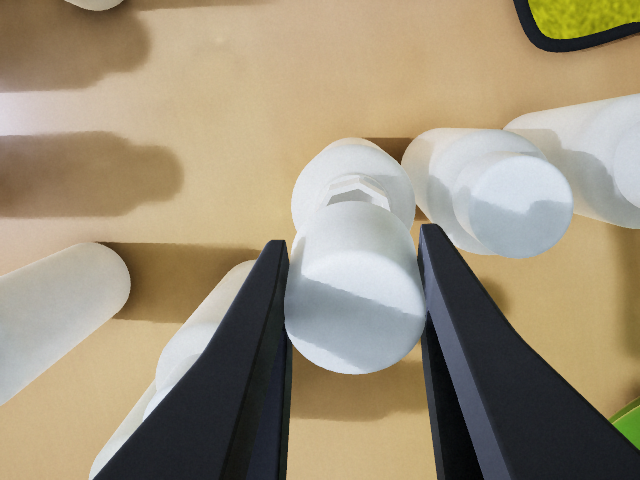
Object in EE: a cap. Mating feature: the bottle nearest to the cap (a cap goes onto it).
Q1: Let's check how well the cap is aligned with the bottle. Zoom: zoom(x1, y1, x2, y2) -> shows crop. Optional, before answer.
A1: zoom(280, 170, 490, 380)
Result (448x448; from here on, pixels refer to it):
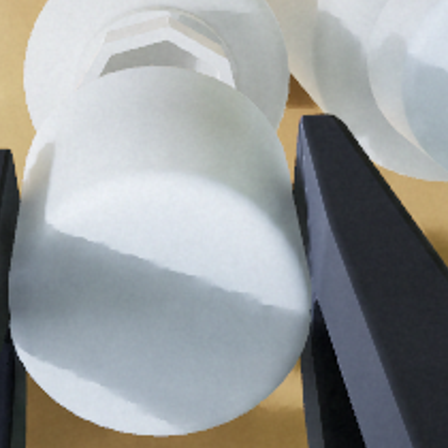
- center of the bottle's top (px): (157, 113)
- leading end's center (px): (155, 186)
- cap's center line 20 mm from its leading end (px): (158, 298)
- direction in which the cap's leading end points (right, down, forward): [0.04, -0.43, 0.90]

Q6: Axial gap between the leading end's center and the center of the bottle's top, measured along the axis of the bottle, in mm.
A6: Can't tell exactly when looking along the axis: about 16 to 32 mm. A side view would settle it.
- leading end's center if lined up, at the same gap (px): (158, 156)
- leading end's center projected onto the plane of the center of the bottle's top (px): (154, 139)
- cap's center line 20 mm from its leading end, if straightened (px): (156, 240)

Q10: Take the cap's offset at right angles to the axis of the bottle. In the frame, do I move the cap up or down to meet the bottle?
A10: up

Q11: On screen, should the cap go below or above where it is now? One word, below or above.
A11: above

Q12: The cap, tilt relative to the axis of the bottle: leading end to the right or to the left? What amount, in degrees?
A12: left, 1°

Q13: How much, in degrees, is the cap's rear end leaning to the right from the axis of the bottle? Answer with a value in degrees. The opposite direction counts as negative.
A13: 1

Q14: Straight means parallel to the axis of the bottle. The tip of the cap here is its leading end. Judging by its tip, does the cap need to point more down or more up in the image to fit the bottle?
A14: down

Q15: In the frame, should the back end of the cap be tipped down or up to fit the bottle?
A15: up
